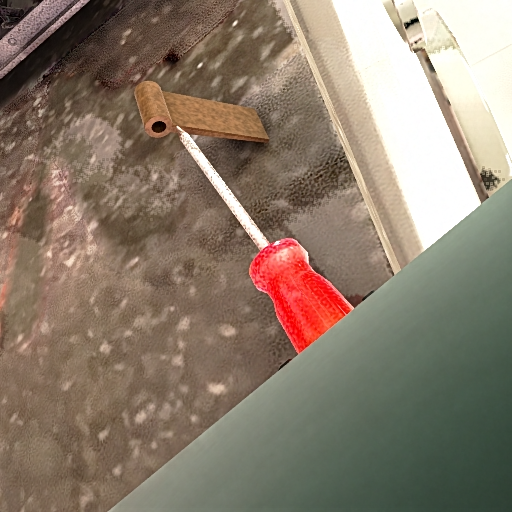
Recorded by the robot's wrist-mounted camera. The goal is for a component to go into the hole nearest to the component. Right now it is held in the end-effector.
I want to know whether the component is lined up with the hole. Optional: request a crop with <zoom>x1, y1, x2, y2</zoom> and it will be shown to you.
<zoom>150, 90, 250, 190</zoom>
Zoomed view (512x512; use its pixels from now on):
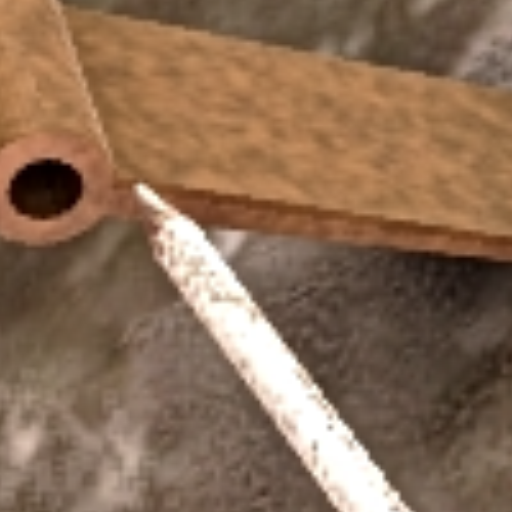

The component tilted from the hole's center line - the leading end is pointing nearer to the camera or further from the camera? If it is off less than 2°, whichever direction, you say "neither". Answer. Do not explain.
further

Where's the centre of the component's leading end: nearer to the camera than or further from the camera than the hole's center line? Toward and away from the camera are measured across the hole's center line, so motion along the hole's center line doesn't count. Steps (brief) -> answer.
Leading end at (138, 190), hole at (45, 189)
Gap along the axis ≈ 1.4 mm
Pushed straight in, it lands at (135, 180)
Its miss has a component of 17.1 px further from the camera
Scale that way ≈ 8.05 px/mm
Offset = 17.1 / 8.05 = 2.1 mm
Answer: further

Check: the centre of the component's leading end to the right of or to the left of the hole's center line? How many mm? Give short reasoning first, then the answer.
Leading end at (138, 190), hole at (45, 189)
Gap along the axis ≈ 1.4 mm
Pushed straight in, it lands at (135, 180)
Its miss has a component of 87.7 px to the right
Scale that way ≈ 10.49 px/mm
Offset = 87.7 / 10.49 = 8.4 mm
Answer: right, 8.4 mm

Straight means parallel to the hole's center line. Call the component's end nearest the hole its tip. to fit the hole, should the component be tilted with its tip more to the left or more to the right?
right

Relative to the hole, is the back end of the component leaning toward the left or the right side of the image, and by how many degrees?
Toward the right side, 12 degrees

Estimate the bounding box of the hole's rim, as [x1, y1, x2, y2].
[7, 159, 84, 219]

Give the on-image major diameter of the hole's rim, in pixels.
77 px

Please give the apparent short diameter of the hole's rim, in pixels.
59 px

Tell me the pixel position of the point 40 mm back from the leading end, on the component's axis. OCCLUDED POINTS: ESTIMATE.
(325, 449)

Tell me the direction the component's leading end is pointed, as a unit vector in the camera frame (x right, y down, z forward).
[-0.50, -0.71, 0.51]
